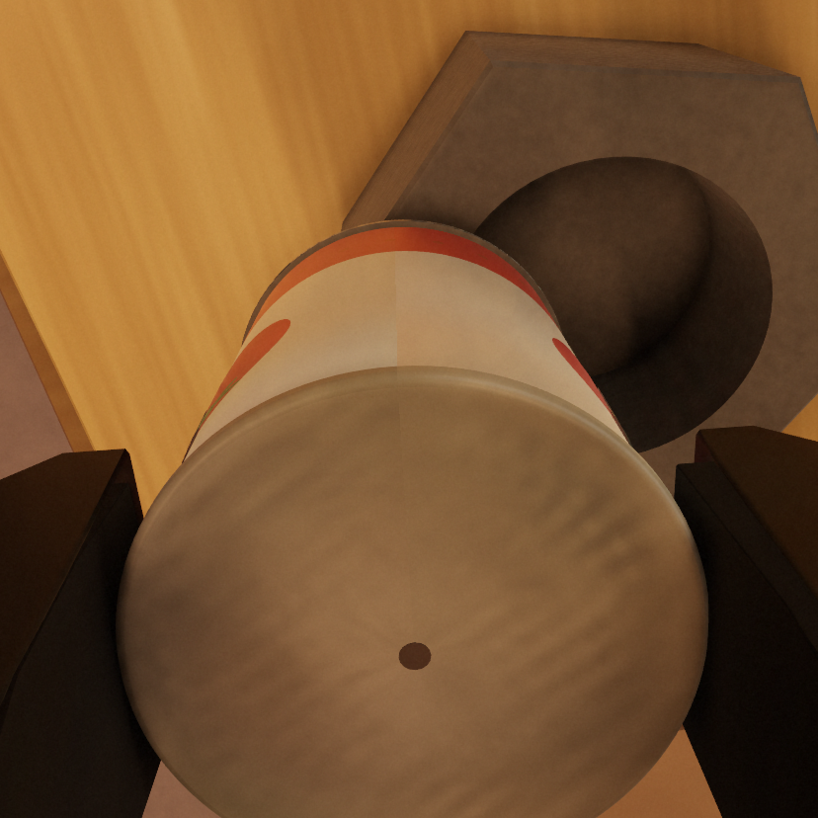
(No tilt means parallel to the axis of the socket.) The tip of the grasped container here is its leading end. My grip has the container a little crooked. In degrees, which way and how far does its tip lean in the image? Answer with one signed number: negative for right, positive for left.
2°

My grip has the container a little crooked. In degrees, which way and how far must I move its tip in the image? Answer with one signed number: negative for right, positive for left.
-2°

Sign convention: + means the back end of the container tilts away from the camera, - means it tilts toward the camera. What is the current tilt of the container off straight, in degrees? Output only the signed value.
-6

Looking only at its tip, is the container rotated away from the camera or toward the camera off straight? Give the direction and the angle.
Away from the camera, 6°

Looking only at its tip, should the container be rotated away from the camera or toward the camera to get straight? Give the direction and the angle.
Toward the camera, 6°

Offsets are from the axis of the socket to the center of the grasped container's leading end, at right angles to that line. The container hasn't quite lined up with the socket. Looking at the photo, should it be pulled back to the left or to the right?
It should be pulled back to the right.

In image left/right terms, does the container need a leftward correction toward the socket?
No

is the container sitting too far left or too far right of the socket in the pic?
too far left
